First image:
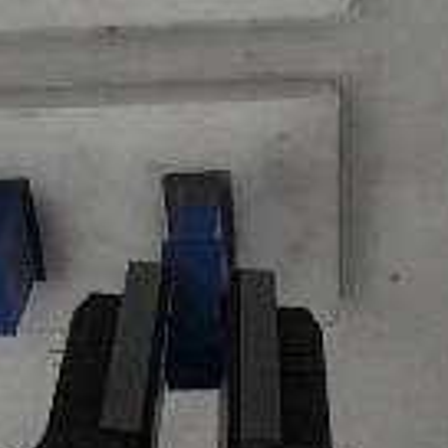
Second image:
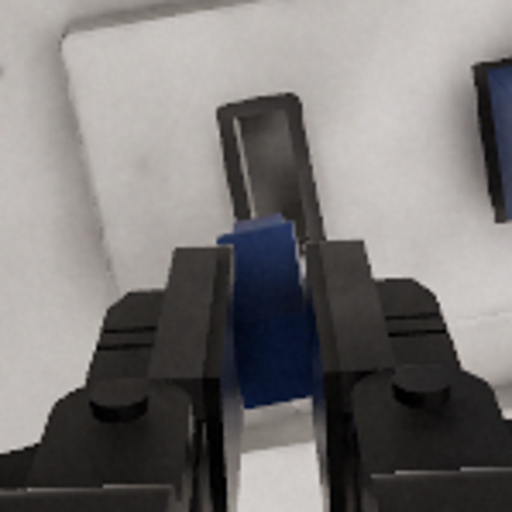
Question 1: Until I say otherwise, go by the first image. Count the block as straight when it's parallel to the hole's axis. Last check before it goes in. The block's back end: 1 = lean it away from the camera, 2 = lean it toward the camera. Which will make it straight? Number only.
2

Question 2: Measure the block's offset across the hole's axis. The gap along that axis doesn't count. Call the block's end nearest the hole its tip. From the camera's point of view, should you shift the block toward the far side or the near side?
The far side

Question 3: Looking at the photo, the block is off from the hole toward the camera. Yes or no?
Yes

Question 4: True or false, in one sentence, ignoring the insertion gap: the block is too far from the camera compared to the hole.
False, it is not too far from the camera.

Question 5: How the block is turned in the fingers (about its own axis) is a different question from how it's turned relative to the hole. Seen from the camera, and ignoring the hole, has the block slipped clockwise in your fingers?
No

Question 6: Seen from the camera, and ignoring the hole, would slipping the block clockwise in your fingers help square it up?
Yes

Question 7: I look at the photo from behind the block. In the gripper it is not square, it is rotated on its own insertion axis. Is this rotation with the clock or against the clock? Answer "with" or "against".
against
